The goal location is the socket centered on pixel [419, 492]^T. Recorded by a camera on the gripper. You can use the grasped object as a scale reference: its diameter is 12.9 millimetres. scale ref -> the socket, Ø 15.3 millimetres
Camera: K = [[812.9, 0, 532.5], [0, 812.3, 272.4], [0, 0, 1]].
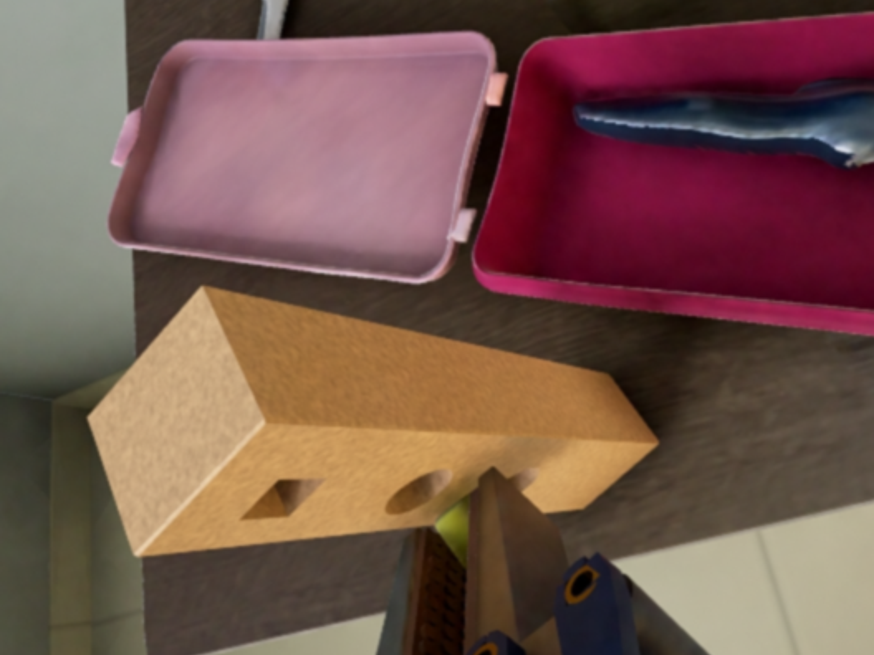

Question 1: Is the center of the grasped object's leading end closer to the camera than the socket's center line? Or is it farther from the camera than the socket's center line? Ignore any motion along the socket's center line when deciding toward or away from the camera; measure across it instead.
Farther
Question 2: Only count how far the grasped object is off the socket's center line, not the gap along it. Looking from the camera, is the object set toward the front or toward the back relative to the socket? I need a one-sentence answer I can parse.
It is set toward the back.
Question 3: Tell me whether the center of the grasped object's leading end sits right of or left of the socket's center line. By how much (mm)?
5.4 mm right
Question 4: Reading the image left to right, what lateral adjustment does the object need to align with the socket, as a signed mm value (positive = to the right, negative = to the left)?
-5.4 mm
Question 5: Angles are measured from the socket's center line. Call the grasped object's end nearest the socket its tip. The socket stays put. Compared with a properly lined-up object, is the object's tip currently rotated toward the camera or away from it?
The tip is rotated 14° toward the camera.
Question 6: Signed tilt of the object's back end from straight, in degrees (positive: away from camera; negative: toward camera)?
+14°
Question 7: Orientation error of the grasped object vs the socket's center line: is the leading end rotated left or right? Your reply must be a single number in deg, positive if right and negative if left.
-6
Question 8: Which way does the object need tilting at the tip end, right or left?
Right
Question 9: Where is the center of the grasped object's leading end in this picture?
(456, 504)
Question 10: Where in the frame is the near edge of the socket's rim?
(412, 480)
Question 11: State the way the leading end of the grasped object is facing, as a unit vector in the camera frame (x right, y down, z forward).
[-0.61, -0.76, 0.22]
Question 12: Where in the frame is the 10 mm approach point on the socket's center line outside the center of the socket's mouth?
(442, 534)
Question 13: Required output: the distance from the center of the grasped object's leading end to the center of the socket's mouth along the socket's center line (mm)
2.3
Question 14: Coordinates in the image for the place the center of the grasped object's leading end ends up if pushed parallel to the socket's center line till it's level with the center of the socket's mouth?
(451, 495)
